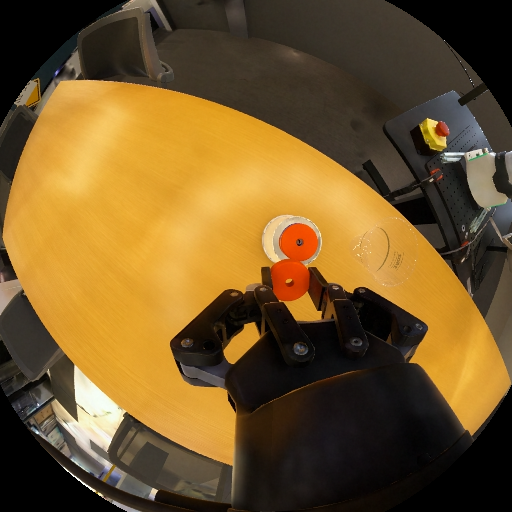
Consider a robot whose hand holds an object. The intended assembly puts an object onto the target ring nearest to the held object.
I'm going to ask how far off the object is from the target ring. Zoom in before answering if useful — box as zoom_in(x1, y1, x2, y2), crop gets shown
zoom_in(210, 210, 390, 390)
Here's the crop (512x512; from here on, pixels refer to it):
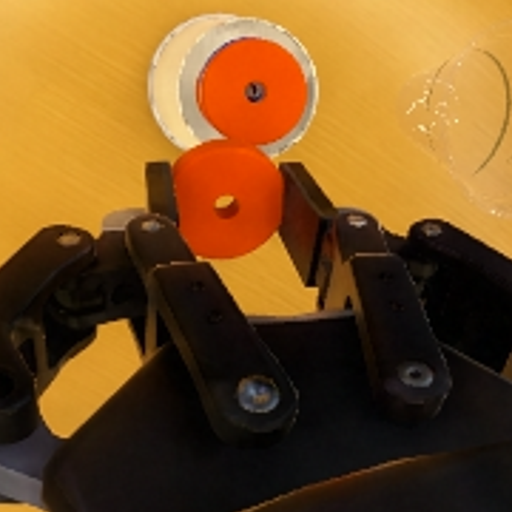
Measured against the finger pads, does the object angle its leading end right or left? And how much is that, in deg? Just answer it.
Right, 0.1 deg
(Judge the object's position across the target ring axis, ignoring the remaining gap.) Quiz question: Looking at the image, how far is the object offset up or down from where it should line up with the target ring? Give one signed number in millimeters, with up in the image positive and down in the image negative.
-31 mm
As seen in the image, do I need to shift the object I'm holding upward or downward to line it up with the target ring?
upward
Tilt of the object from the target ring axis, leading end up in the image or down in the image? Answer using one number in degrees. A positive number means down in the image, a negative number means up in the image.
-13.1
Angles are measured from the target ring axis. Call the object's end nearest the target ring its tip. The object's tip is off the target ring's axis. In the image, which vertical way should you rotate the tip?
Down
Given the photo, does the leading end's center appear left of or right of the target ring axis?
Left
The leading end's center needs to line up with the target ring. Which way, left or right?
Right
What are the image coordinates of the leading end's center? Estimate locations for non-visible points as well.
x=221, y=193
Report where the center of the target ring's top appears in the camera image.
x=255, y=92
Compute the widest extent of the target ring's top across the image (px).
108 px
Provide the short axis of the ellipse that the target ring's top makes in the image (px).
104 px
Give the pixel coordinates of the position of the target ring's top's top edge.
x=256, y=38
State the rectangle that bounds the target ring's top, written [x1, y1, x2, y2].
[202, 38, 307, 145]
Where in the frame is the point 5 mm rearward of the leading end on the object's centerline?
x=223, y=200
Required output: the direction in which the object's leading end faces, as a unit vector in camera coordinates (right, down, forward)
[-0.02, -0.31, 0.95]
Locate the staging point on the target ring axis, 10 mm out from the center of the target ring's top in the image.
x=260, y=92
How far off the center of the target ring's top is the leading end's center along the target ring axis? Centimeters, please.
Unclear from nearly end-on: roughly 1 to 3.1 cm. A side view would help.
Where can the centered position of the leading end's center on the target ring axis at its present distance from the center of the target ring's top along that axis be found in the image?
x=266, y=93
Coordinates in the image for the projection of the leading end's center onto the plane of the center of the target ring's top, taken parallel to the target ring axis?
x=215, y=182
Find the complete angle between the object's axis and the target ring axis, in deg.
13.8 deg
